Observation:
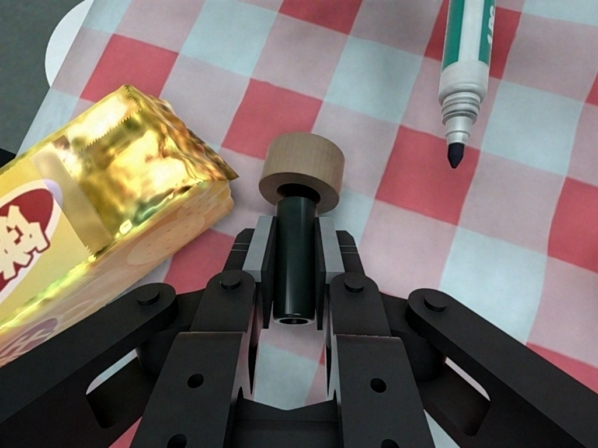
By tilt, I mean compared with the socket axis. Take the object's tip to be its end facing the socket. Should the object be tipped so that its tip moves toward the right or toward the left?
Its tip should move toward the right.

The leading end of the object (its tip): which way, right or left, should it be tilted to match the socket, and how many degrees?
Right, 9°

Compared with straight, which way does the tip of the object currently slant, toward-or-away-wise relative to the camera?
Away from the camera

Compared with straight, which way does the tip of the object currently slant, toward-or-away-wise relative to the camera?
Away from the camera
